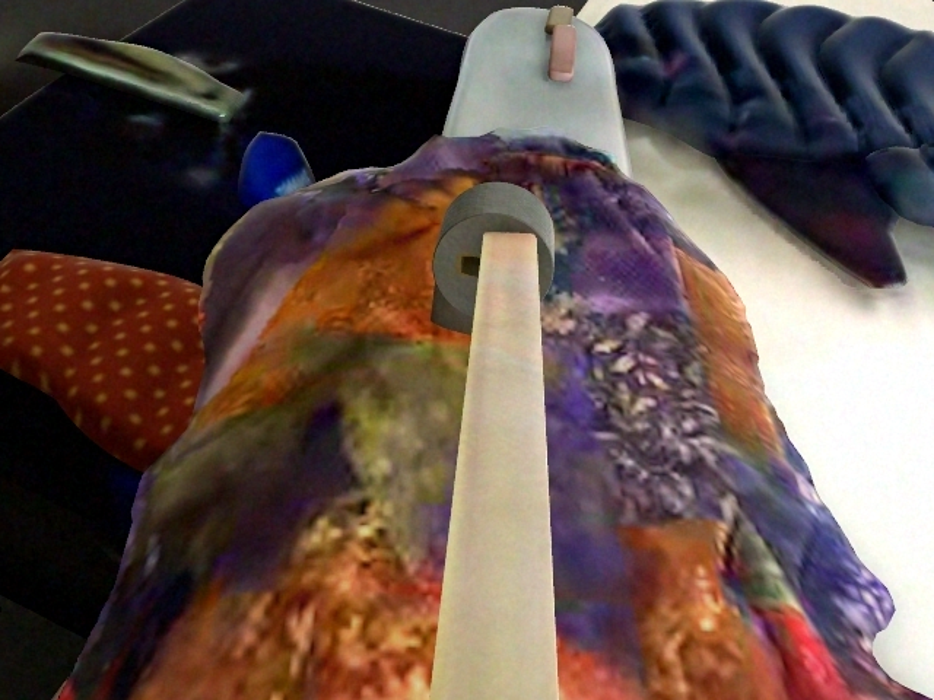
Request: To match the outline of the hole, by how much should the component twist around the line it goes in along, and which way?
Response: Clockwise, 7°.
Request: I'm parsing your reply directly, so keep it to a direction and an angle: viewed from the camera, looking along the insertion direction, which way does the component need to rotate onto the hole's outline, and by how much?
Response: clockwise 7°
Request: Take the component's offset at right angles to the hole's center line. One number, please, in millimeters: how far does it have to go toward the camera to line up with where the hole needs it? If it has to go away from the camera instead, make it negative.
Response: -17 mm
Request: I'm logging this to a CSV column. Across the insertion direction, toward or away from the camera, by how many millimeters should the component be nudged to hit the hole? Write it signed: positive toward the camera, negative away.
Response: -17
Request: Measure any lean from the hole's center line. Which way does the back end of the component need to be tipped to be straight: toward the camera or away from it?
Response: The back end needs to be tipped away from the camera.
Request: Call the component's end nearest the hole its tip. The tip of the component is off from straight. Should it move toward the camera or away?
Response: toward
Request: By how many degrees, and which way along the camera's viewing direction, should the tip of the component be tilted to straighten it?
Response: 6° toward the camera
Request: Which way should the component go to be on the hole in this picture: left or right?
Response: left
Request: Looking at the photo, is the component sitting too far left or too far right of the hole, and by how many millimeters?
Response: Too far right, 5 mm
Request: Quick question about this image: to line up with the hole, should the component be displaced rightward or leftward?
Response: It should be displaced leftward.
